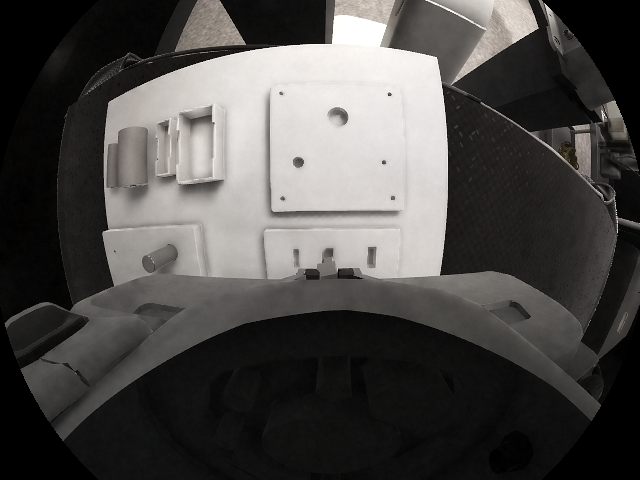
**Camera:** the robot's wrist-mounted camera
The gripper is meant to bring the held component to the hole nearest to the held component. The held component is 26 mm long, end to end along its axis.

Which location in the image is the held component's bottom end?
(329, 267)

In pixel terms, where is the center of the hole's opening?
(328, 258)

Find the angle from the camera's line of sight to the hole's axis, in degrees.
18.4

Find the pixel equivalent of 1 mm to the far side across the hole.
1.1

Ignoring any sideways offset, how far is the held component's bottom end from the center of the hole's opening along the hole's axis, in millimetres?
Can't tell exactly at this size: roughly 22 to 42 mm. A closer look would settle it.

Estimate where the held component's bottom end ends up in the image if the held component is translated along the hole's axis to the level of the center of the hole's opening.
(328, 256)

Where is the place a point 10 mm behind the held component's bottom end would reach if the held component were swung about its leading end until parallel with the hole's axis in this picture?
(329, 272)

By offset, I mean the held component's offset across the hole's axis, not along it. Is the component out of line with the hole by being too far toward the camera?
Yes

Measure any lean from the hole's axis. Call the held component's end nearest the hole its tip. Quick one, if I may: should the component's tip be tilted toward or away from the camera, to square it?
Away

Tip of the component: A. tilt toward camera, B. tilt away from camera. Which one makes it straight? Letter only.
B
